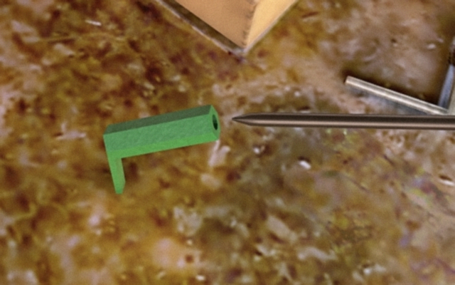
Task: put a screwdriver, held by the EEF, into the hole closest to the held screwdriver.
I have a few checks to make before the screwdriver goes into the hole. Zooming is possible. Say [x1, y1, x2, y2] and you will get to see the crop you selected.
[190, 50, 310, 170]
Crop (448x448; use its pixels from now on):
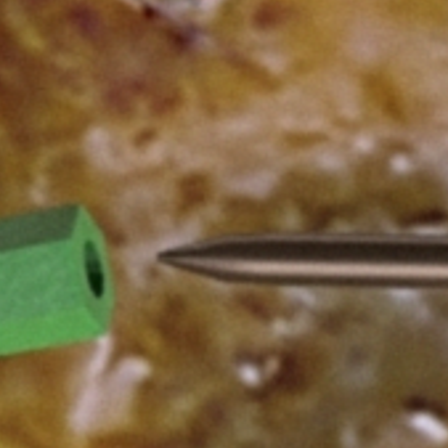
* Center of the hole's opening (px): (93, 269)
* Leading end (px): (157, 257)
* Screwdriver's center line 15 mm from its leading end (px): (299, 259)
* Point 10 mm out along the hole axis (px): (183, 251)
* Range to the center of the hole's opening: 24.2 cm
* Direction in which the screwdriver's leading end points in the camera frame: [-0.99, -0.02, 0.12]
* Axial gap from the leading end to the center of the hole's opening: 7.1 mm
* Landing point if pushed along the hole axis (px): (93, 269)
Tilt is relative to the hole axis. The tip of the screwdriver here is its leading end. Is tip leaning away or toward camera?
toward
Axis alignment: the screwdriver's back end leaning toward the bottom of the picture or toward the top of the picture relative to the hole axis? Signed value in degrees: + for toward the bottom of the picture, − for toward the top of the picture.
12
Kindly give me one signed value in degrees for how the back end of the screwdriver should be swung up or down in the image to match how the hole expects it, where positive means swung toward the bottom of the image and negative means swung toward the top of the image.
-12°
